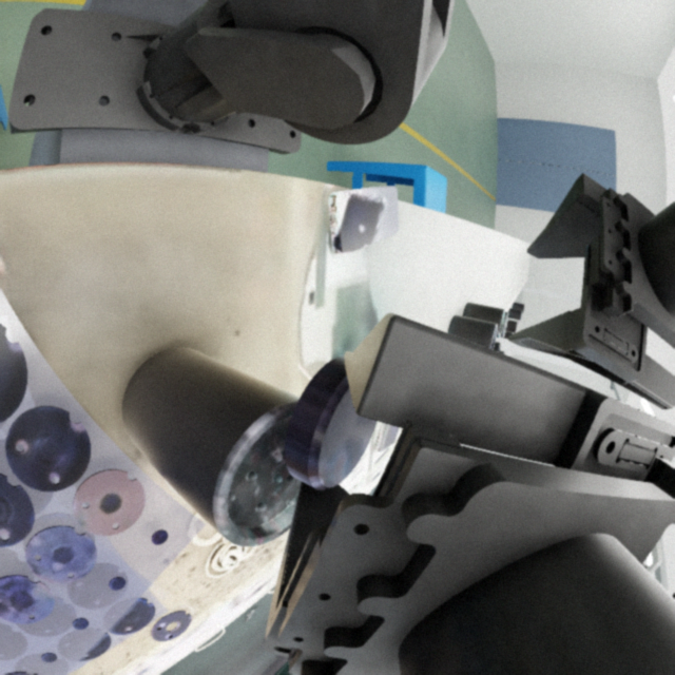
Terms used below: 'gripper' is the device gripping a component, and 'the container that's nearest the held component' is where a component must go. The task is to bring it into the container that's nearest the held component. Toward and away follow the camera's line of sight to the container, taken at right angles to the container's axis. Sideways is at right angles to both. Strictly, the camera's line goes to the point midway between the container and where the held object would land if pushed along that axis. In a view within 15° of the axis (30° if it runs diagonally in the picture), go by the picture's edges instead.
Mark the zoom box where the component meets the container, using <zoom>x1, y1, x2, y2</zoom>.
<zoom>130, 250, 500, 620</zoom>
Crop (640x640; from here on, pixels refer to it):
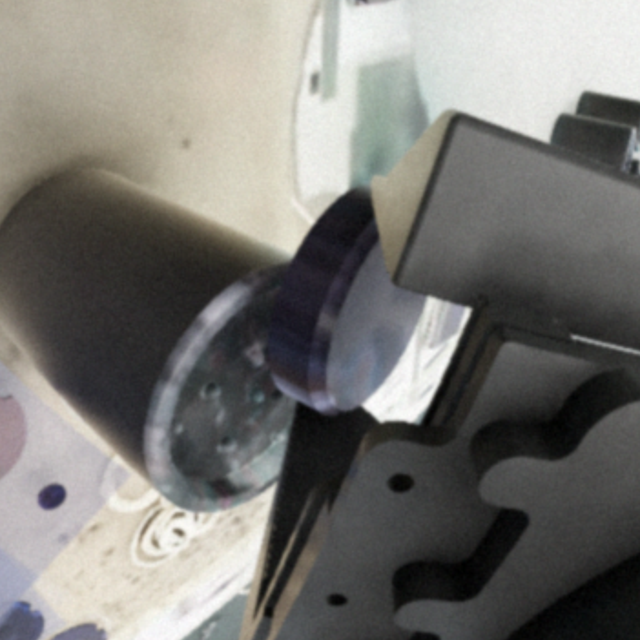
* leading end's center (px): x=341, y=294
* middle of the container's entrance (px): x=268, y=398
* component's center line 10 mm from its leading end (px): x=375, y=308
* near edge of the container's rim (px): x=191, y=372
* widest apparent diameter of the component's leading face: 227 px
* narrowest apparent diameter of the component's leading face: 100 px
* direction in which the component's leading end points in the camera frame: [-0.85, -0.24, 0.48]
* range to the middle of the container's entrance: 14.6 cm
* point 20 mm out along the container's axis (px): x=332, y=435
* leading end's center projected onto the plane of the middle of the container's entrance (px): x=332, y=290
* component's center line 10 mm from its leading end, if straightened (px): x=373, y=307
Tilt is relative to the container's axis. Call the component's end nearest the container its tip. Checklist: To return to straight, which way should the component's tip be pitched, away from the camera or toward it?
The tip should be pitched 4° away from the camera.
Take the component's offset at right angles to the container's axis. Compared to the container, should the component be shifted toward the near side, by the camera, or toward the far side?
Toward the near side, 2.8 mm.
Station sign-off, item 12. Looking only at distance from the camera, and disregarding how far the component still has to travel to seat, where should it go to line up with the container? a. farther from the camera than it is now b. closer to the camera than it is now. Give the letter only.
b
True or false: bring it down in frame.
True
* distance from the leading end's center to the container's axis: 32.4 mm
